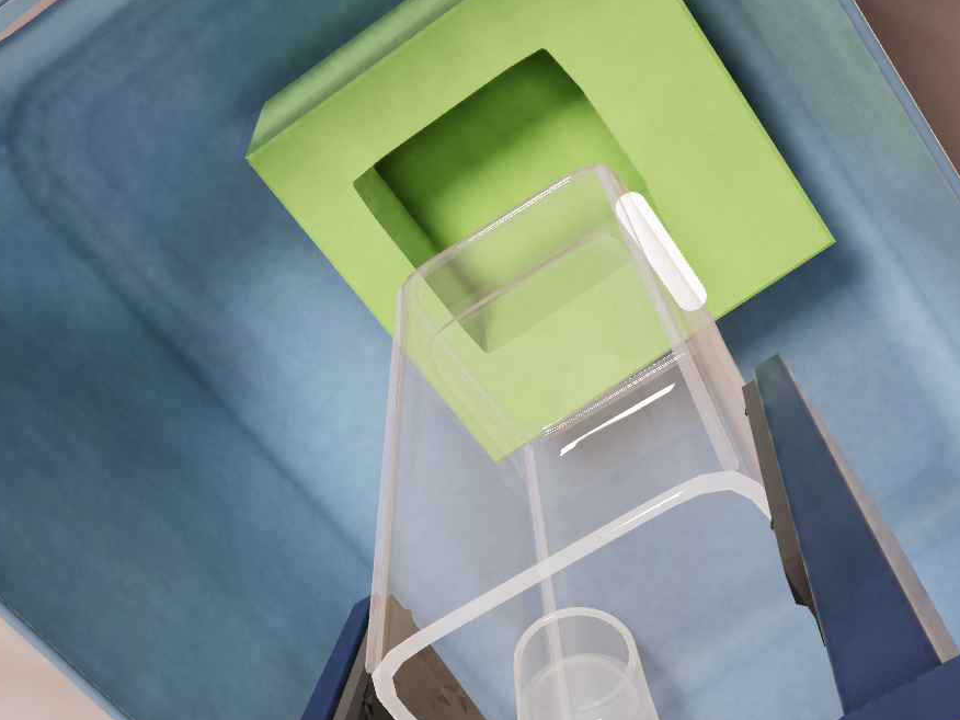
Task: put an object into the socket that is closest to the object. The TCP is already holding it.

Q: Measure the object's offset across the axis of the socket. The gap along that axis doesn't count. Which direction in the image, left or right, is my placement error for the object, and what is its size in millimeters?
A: Right, 3.3 mm
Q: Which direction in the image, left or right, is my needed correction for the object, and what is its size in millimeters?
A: Left, 3.3 mm
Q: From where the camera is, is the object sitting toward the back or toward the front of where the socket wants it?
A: back
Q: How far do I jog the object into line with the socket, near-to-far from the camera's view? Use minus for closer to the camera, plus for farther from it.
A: -7.7 mm
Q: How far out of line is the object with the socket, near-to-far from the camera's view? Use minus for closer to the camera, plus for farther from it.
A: +7.7 mm
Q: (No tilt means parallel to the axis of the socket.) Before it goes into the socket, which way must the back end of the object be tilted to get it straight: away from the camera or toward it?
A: The back end must be tilted 7° toward the camera.
